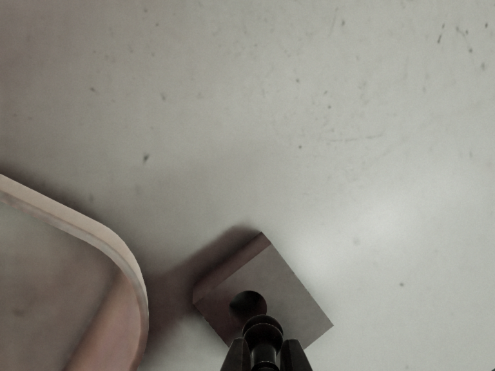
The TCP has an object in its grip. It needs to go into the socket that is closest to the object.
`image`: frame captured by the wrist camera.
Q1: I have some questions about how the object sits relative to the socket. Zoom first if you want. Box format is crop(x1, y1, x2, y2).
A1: crop(200, 251, 320, 371)
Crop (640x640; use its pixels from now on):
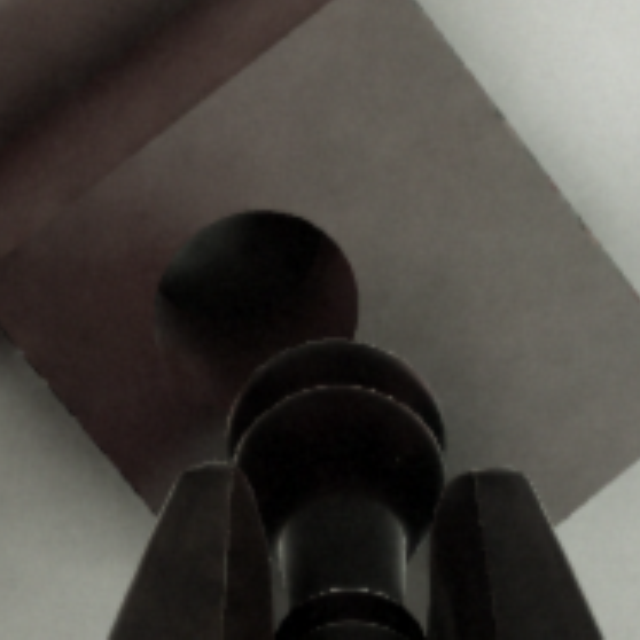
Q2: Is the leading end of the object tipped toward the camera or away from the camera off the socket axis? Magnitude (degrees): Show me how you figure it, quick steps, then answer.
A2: Leading end at x=335, y=429
10 mm back along its center line: x=343, y=556
If it were straight, that would be at x=369, y=523
The difference has a component of 23.1 px away from the camera
At about 17.68 px/mm, that's 23.1 / 17.68 = 1.3 mm
Its back end leans asin(1.3 / 10) = 7° that way, so its leading end points toward the camera
Final answer: toward, 7 degrees
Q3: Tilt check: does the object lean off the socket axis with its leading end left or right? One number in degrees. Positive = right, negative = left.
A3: 11
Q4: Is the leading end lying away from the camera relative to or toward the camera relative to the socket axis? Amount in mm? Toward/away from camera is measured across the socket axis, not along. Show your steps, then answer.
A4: Leading end at x=335, y=429, socket at x=256, y=312
Gap along the axis ≈ 11.1 mm
Pushed straight in, it lands at x=303, y=343
Its miss has a component of 46.3 px away from the camera
Scale that way ≈ 14.79 px/mm
Offset = 46.3 / 14.79 = 3.1 mm
Final answer: away, 3.1 mm
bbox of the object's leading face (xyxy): [227, 335, 443, 519]
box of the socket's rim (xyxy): [153, 210, 359, 413]
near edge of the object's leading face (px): x=301, y=339
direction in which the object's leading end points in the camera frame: [0.00, -0.26, 0.97]
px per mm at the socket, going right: 15.7
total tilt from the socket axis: 13 degrees
